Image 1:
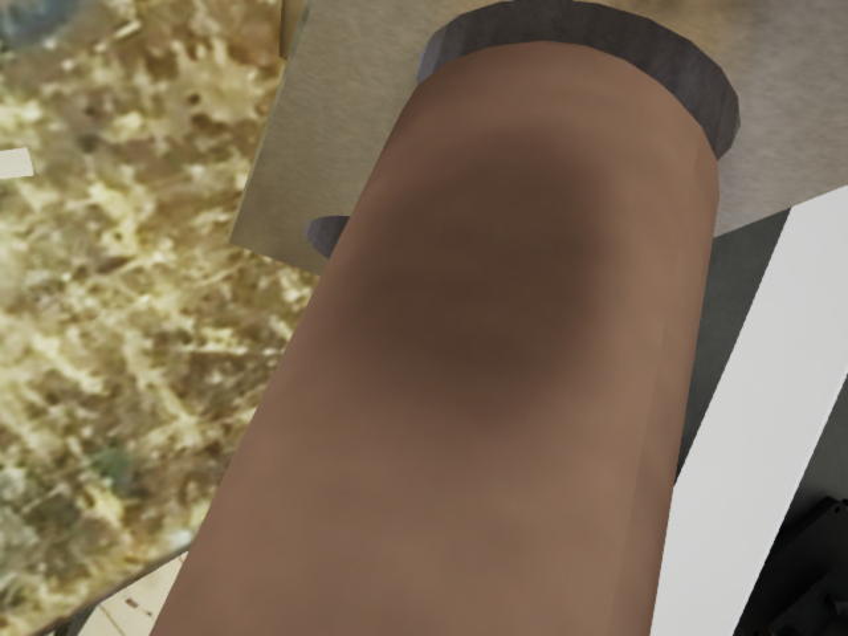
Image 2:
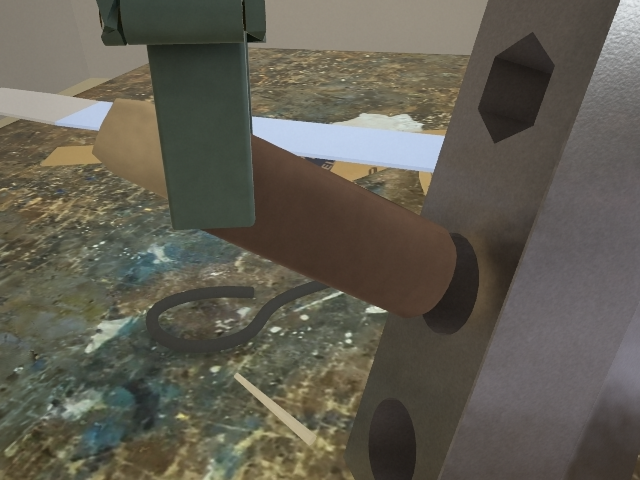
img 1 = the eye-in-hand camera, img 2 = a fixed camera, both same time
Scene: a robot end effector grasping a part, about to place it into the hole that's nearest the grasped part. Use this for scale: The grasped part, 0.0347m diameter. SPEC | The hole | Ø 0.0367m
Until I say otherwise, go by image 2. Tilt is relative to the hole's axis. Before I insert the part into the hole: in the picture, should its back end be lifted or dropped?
Dropped
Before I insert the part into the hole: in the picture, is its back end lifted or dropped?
Lifted
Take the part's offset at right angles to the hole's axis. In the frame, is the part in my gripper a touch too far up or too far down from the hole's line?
up
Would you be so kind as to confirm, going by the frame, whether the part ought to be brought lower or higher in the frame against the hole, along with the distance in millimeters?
Lower, 2 mm
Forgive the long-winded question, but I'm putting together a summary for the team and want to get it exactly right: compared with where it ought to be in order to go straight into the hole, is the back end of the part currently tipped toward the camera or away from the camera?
Away
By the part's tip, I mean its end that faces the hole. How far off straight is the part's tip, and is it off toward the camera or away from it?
3°, toward the camera
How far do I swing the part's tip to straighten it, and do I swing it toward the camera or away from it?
3°, away from the camera
